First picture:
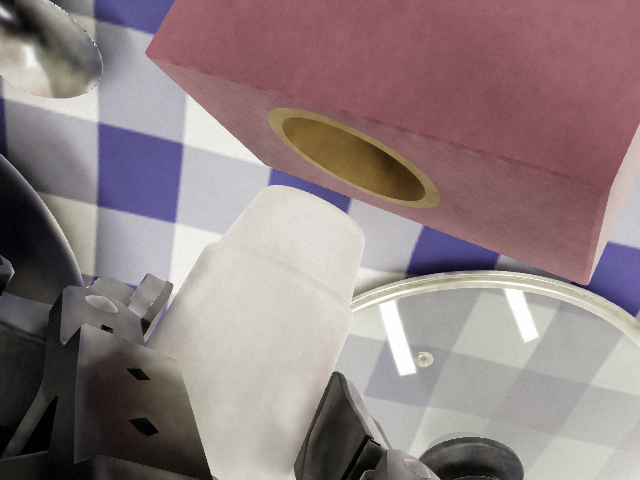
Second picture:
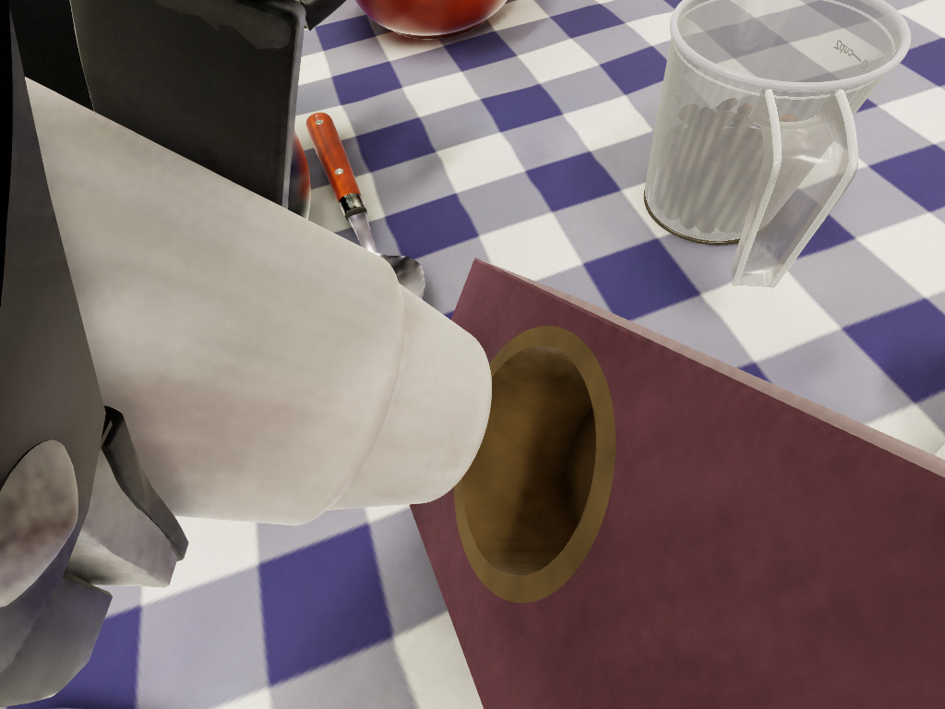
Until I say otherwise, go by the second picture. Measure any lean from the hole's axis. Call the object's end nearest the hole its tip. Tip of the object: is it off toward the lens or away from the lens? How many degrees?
Away from the lens, 6°
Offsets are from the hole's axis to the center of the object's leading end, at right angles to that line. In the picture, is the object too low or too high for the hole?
It's too high in the picture.
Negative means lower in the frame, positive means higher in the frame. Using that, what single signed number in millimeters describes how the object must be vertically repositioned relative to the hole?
-3.9 mm
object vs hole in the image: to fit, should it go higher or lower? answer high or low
low
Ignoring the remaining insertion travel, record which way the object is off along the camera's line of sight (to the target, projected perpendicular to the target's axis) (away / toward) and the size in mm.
Toward, 1.3 mm
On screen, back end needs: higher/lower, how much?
Lower, 3°
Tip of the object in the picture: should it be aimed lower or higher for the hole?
higher
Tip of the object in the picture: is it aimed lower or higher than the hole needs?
lower
